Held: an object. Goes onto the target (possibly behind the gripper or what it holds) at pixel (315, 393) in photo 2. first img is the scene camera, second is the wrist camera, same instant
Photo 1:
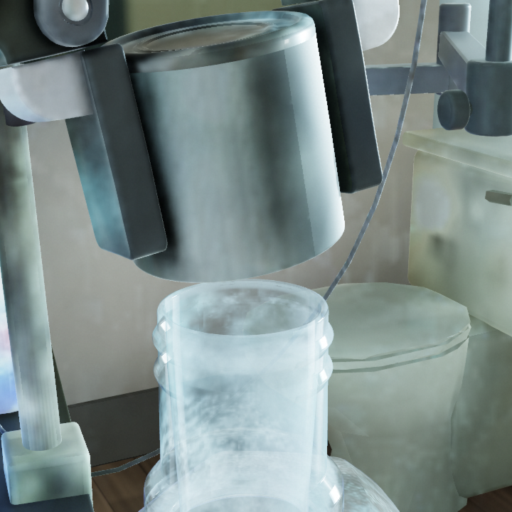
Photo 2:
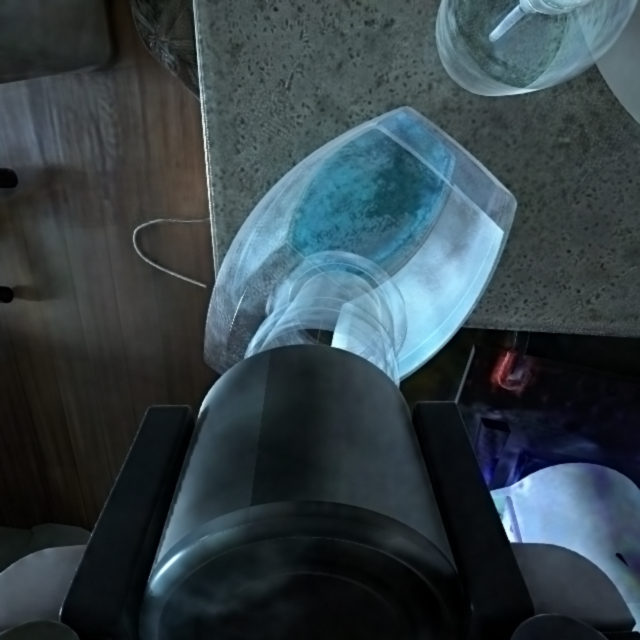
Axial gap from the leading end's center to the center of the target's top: 12.8 mm
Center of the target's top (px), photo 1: [242, 304]
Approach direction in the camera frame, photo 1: [0.01, 0.95, 0.30]
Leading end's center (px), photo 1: [237, 240]
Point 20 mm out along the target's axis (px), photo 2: [300, 449]
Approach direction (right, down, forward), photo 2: [0.13, -0.38, 0.92]
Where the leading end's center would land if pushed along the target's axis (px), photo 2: [314, 403]
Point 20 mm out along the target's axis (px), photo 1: [242, 209]
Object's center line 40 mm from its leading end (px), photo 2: [303, 631]
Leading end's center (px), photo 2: [305, 437]
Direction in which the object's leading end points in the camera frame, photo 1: [0.15, 0.92, 0.36]
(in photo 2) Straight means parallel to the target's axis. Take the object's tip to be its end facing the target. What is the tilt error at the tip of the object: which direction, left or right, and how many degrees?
Left, 9°
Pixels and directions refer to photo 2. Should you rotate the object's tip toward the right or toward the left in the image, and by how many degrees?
Toward the right, 9°
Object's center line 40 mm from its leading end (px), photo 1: [206, 41]
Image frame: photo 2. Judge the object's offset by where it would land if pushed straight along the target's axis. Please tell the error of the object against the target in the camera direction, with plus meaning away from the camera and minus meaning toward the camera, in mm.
+2.7 mm
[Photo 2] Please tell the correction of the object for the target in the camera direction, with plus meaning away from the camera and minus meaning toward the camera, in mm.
-2.7 mm
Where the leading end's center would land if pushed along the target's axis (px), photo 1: [238, 300]
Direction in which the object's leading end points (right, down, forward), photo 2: [-0.02, -0.38, 0.92]
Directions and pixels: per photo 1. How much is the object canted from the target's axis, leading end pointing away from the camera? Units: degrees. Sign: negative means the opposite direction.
4
